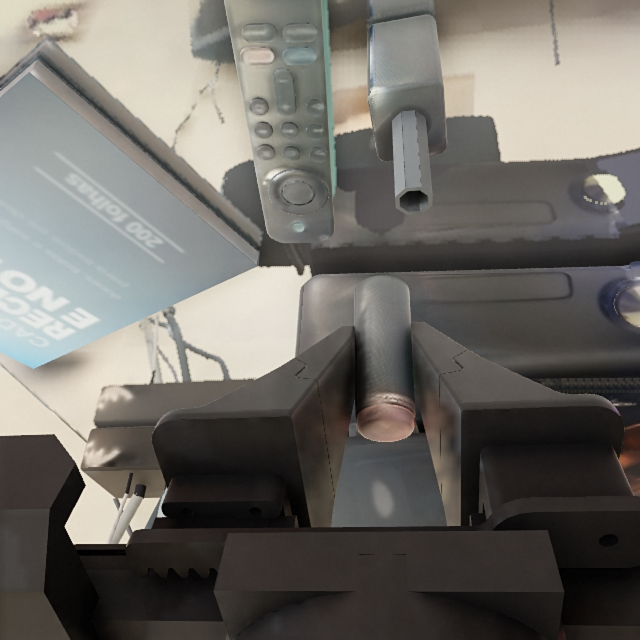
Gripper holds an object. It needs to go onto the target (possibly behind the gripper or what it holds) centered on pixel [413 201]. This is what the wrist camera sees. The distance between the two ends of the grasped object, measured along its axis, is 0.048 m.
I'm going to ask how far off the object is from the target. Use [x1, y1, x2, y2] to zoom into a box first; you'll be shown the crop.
[200, 110, 540, 450]
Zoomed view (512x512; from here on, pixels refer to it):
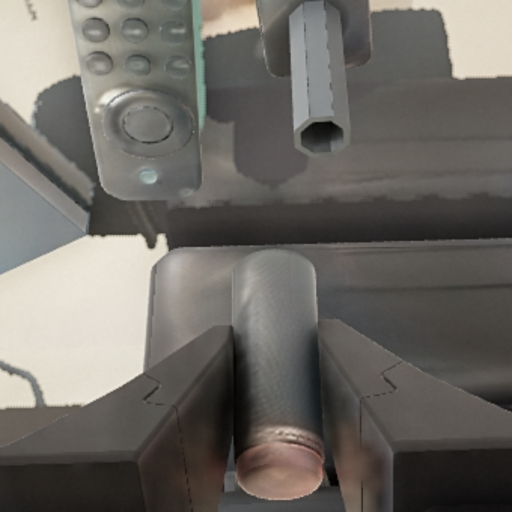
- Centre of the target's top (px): (322, 137)
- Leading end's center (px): (273, 275)
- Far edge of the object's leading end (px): (275, 300)
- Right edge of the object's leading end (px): (315, 273)
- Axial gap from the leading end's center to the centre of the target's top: 32 mm
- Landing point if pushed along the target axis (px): (271, 165)
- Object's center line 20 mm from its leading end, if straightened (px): (275, 356)

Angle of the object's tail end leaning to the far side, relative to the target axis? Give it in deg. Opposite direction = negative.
-0.8

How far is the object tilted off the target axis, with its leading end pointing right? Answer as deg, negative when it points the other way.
-0.4

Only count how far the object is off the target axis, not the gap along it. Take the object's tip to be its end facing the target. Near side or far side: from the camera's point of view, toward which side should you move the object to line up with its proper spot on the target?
Near side

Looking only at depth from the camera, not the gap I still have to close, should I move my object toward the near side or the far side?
Toward the near side.
